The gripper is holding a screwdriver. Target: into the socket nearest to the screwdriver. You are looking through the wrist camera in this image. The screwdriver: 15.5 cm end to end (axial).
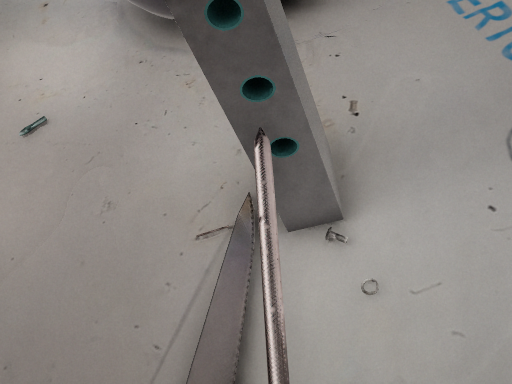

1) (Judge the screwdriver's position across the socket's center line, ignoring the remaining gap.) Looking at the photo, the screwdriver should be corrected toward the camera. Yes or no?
Yes
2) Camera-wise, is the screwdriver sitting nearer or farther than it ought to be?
farther
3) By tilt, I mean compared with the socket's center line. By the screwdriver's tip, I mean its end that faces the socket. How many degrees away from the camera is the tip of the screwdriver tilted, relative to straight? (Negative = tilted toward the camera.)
-13°
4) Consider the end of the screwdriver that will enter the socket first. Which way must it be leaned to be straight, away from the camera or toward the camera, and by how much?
Away from the camera, 13°
